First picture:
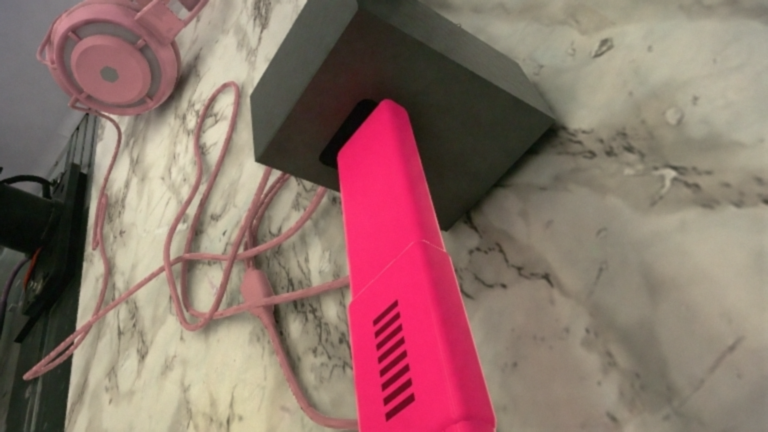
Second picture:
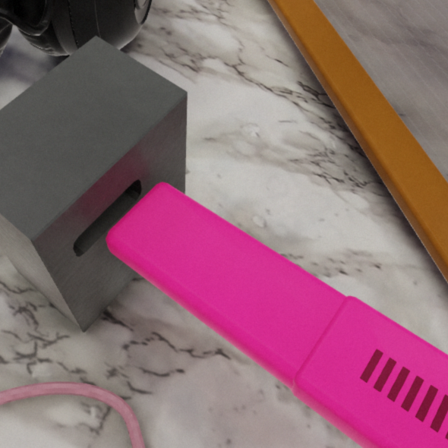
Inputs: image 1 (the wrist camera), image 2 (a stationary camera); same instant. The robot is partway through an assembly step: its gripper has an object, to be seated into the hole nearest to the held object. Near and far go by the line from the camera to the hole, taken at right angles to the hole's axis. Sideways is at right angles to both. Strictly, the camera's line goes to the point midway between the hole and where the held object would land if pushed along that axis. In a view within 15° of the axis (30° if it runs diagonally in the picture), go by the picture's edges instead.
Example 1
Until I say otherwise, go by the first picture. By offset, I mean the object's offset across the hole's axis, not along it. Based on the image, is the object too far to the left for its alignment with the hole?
No
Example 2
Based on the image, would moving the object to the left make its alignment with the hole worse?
No
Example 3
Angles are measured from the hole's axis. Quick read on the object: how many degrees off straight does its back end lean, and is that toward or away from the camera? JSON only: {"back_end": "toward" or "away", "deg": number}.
{"back_end": "toward", "deg": 5}
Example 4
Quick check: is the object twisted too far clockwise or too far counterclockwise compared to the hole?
clockwise
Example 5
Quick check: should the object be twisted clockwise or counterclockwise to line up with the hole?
counterclockwise
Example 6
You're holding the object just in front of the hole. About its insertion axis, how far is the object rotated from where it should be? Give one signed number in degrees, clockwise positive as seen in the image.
+4°
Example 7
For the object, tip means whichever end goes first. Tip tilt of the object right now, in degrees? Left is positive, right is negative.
-4°
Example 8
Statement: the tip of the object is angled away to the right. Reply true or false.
true
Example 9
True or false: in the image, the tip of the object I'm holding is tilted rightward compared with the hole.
True
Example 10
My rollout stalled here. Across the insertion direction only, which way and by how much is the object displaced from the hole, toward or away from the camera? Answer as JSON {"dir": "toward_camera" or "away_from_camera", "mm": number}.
{"dir": "toward_camera", "mm": 3.0}
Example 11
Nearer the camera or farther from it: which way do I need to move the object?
Farther from it.
